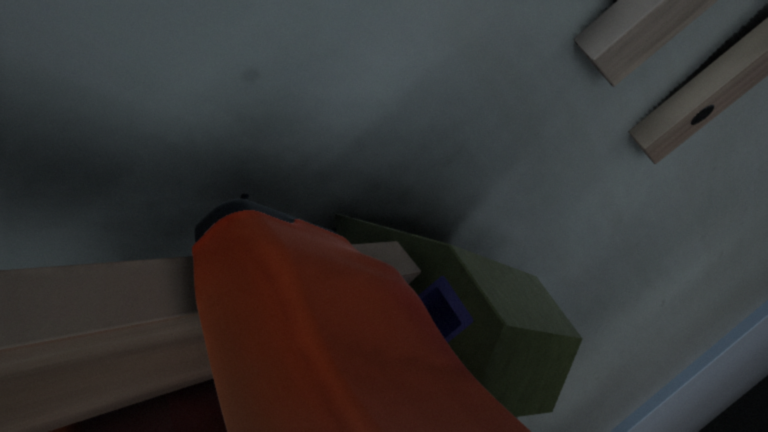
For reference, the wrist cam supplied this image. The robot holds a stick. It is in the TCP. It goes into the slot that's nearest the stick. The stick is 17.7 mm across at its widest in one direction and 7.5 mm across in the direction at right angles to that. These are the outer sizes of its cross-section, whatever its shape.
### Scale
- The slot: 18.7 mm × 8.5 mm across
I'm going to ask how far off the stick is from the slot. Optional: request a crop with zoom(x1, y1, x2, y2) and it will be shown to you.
zoom(210, 102, 540, 432)
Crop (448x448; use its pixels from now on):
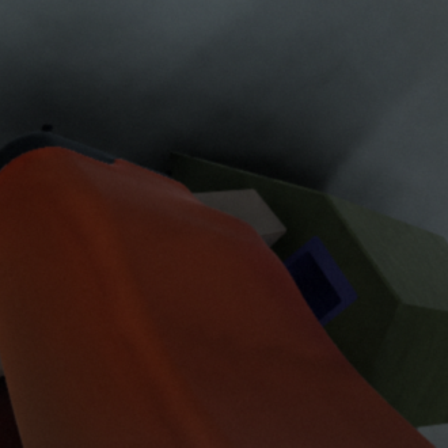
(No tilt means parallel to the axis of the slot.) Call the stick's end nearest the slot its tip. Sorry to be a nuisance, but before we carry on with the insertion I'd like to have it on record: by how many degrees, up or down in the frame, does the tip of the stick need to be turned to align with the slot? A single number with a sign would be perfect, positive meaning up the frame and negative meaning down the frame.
-10°
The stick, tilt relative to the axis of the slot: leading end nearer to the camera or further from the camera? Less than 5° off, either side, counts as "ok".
further
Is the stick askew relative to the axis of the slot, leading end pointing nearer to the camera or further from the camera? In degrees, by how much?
further, 7°
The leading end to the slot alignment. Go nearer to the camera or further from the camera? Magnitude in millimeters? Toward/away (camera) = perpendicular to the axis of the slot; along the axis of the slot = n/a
nearer, 6.4 mm
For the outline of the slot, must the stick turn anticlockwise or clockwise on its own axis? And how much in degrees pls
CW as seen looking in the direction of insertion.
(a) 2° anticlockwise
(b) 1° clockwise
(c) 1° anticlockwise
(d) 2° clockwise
d
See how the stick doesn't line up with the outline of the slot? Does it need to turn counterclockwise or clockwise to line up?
clockwise
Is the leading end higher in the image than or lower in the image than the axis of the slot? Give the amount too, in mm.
higher, 7.7 mm
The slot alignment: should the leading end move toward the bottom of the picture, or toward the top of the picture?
down
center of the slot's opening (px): (273, 318)
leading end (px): (225, 251)
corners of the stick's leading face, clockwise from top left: (165, 271), (254, 187), (289, 230), (197, 314)
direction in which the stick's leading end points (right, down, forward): [0.40, 0.00, 0.91]
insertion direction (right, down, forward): [0.49, 0.19, 0.85]
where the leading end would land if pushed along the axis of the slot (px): (240, 254)
